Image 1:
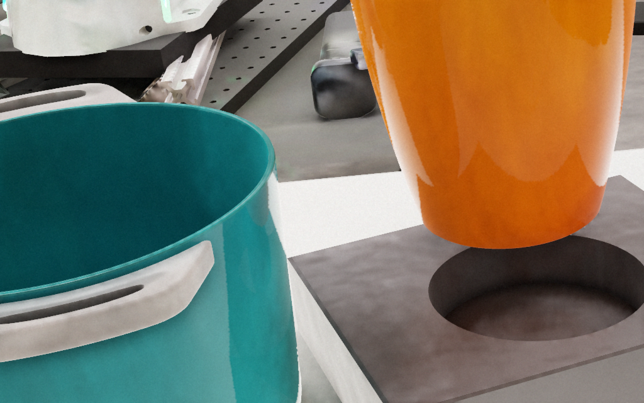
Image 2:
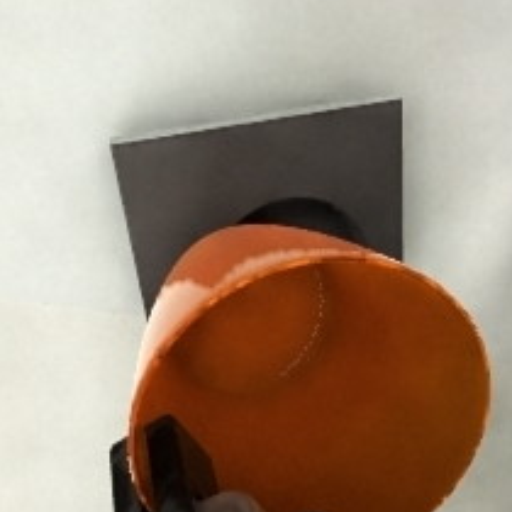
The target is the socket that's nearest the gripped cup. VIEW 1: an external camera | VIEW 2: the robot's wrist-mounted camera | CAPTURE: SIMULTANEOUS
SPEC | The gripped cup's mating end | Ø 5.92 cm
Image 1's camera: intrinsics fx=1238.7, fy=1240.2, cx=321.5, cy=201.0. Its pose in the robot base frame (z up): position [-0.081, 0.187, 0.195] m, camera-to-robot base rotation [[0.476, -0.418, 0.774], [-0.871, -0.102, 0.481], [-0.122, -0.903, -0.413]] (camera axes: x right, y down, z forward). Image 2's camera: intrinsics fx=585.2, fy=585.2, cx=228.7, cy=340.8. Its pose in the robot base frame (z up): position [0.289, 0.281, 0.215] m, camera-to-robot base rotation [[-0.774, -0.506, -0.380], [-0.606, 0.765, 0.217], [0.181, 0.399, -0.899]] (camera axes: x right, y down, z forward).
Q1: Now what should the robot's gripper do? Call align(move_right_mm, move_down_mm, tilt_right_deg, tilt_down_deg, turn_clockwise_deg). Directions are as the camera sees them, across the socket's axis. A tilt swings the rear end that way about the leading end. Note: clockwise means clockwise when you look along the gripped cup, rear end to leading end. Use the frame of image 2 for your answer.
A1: align(21.0, -0.6, 0, -1, 0)
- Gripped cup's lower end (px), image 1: (509, 209)
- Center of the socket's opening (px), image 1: (537, 283)
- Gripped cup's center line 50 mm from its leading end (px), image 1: (496, 43)
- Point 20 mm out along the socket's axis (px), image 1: (533, 218)
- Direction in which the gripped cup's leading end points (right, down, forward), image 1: [0.13, 0.90, 0.42]
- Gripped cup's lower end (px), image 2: (242, 302)
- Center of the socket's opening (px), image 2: (292, 284)
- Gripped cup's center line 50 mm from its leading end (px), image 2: (282, 372)
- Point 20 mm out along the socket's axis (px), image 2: (310, 303)
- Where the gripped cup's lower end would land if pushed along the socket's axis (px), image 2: (234, 289)
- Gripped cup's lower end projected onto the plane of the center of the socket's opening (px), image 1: (512, 251)
